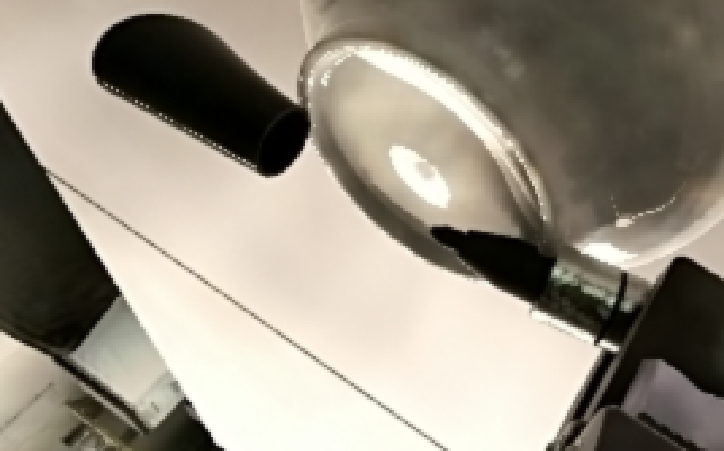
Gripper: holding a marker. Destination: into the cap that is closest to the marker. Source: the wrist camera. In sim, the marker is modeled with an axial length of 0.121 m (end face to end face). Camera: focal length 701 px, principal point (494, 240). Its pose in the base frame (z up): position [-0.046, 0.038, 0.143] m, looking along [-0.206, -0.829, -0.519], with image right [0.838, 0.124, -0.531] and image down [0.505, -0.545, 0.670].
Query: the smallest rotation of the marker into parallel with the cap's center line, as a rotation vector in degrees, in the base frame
[0, -12, 6]
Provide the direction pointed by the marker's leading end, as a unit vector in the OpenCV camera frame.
[-0.92, -0.40, 0.00]
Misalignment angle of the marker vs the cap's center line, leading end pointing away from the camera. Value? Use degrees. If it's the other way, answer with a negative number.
-11
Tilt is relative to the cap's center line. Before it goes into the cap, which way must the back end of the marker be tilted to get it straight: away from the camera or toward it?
The back end must be tilted 11° toward the camera.
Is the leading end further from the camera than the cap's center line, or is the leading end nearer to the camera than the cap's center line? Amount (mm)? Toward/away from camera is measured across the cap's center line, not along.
further, 3.3 mm
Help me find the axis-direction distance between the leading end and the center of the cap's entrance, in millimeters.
33.2 mm
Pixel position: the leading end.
(429, 229)
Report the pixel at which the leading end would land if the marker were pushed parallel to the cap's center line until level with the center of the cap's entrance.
(291, 146)
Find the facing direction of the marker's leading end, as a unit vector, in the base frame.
[-0.97, 0.10, 0.22]
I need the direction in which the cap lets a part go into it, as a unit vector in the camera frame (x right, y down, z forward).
[-0.85, -0.50, 0.20]
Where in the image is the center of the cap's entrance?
(284, 142)
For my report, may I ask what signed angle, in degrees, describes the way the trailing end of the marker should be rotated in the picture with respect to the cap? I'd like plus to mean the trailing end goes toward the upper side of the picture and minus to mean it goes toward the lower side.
-7°
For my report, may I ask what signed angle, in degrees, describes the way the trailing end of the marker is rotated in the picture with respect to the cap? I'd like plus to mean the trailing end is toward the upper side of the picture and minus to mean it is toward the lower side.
+7°
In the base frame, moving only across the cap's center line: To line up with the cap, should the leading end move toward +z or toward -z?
+z
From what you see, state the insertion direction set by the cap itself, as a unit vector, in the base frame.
[-1.00, 0.00, 0.01]
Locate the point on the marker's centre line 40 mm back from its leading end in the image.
(623, 314)
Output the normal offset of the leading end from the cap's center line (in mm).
3.3 mm
